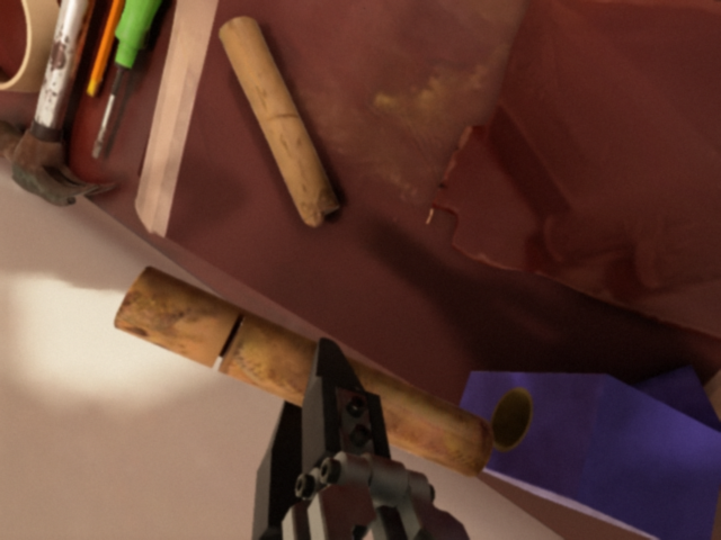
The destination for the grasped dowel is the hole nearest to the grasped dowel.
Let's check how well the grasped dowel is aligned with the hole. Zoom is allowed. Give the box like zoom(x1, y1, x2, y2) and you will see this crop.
zoom(360, 330, 570, 540)
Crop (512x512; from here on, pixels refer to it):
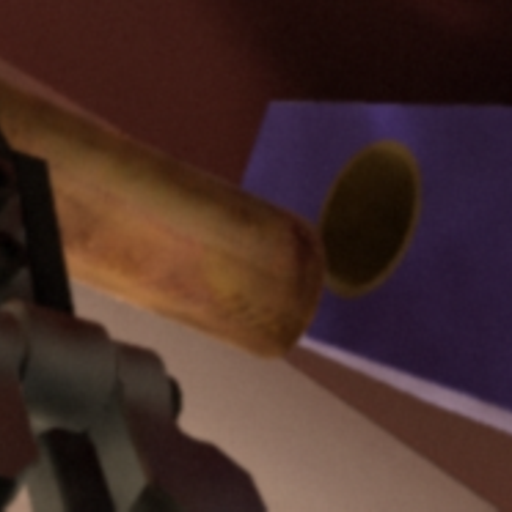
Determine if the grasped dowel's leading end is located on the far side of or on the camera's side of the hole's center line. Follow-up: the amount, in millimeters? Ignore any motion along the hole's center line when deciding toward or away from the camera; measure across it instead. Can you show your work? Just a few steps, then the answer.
Leading end at (284, 287), hole at (366, 216)
Gap along the axis ≈ 16.1 mm
Pushed straight in, it lands at (365, 324)
Its miss has a component of 37.9 px towards the camera
Scale that way ≈ 3.56 px/mm
Offset = 37.9 / 3.56 = 10.6 mm
Answer: Camera's side, 10.6 mm
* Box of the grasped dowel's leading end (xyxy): [241, 217, 329, 361]
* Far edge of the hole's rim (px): (329, 202)
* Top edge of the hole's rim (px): (391, 150)
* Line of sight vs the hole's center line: 57°
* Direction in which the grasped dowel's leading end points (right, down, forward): [0.87, 0.44, 0.21]
